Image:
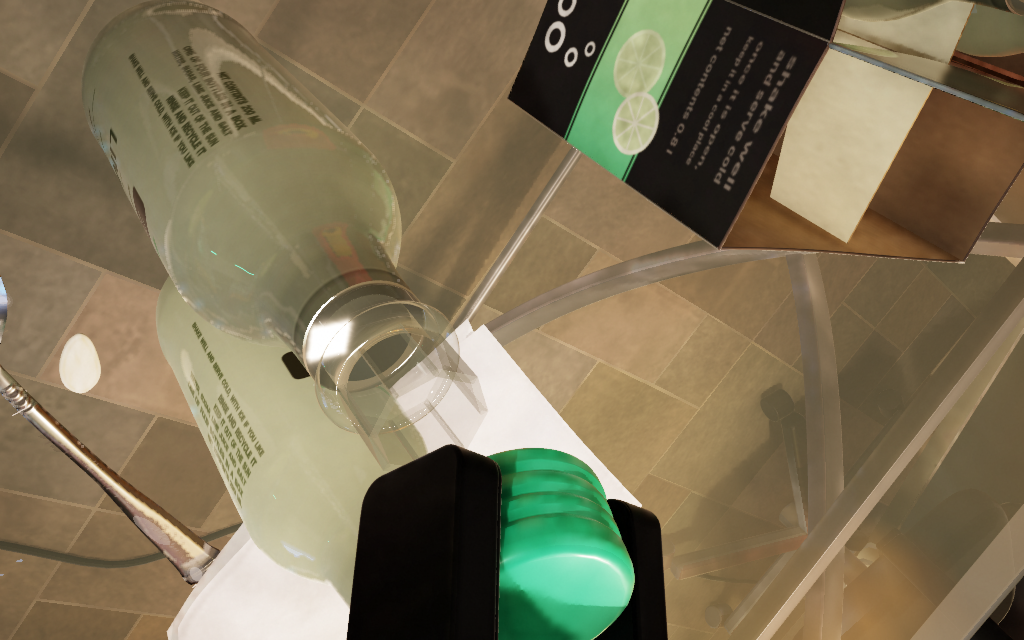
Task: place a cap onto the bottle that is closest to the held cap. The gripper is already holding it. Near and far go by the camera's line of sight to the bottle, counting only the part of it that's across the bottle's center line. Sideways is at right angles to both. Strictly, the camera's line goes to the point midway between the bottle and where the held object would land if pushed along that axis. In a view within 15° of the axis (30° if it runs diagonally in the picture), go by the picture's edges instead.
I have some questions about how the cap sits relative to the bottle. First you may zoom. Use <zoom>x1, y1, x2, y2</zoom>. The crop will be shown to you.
<zoom>230, 230, 640, 640</zoom>
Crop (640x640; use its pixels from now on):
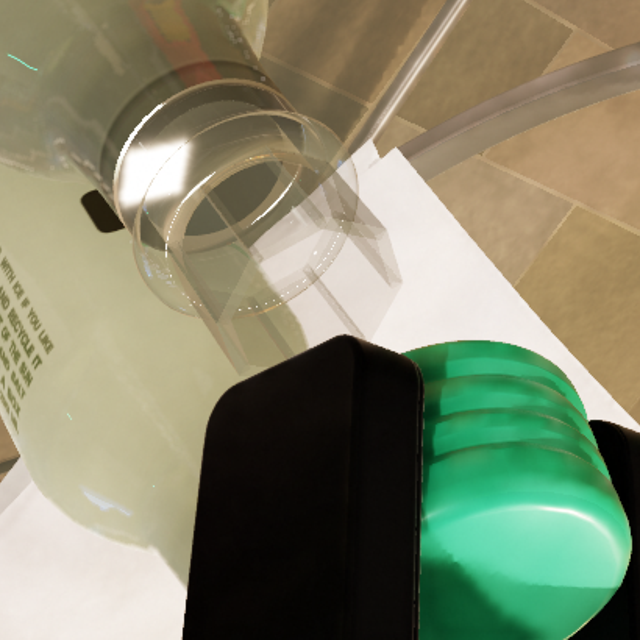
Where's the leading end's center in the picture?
(438, 436)
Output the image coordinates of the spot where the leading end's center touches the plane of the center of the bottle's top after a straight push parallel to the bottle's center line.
(324, 290)
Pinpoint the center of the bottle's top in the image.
(313, 302)
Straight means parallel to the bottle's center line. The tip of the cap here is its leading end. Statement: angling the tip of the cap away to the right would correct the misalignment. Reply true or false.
false
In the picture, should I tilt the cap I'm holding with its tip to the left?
Yes
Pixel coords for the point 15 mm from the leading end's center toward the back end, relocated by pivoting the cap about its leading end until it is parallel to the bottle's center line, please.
(528, 553)
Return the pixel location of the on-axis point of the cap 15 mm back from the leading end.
(480, 576)
